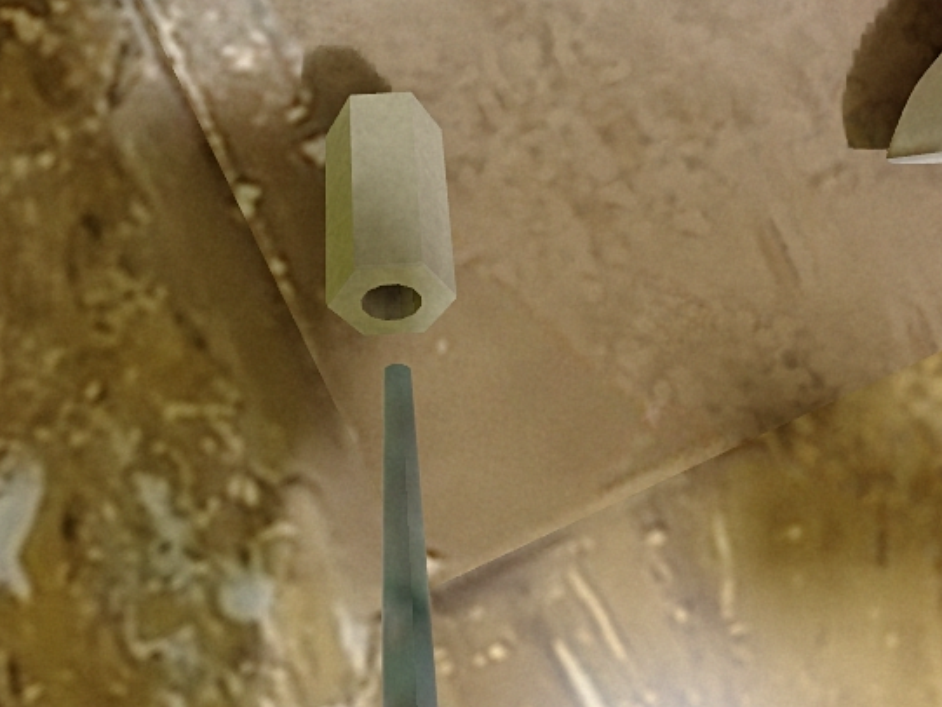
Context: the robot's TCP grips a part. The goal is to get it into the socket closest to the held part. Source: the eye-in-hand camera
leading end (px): [397, 371]
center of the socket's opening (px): [391, 302]
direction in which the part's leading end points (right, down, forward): [-0.05, -0.85, 0.52]
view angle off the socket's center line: 54°
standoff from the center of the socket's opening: 11.9 mm
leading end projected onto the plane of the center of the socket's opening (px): [393, 293]
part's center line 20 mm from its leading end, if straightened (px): [404, 522]
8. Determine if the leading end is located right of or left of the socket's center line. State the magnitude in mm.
0.3 mm right
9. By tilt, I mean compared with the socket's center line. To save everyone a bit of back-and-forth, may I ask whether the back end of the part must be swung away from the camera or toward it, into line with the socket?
Away
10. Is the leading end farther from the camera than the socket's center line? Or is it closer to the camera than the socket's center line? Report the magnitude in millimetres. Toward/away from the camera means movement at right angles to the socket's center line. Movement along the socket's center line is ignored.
2.0 mm closer
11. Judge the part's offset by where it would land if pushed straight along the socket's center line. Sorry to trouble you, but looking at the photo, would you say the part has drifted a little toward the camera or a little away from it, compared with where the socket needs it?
toward
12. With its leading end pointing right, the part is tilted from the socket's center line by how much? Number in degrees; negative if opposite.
0
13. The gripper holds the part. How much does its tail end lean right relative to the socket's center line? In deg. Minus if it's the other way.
0
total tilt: 2°
